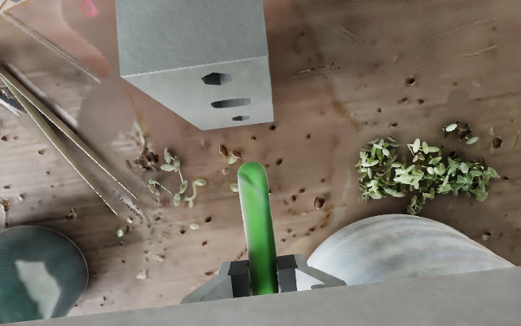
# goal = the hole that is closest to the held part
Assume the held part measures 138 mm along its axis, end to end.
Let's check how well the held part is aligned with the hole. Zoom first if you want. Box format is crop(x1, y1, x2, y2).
crop(100, 60, 310, 270)
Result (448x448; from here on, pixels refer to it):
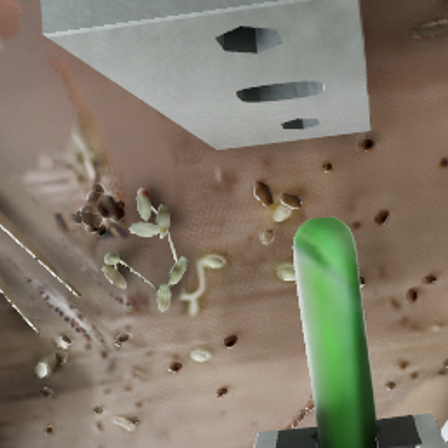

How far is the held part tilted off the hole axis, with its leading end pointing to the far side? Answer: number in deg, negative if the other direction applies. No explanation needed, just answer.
+1

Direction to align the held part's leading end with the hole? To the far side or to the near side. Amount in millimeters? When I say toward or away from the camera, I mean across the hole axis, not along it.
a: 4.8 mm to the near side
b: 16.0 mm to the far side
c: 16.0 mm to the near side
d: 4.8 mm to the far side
a

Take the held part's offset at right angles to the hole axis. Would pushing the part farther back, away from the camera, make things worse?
Yes

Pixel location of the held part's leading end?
[320, 218]

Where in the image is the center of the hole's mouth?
[281, 92]

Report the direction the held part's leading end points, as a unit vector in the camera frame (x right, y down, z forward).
[-0.11, -0.99, 0.09]

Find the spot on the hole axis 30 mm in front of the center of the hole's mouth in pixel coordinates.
[293, 215]

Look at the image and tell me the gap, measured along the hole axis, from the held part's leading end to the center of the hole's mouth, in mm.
30.9 mm

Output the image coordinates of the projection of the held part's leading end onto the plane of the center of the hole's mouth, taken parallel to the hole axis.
[307, 95]

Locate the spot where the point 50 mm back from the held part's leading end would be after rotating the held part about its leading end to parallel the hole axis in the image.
[342, 426]

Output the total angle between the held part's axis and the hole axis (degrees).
1 degree
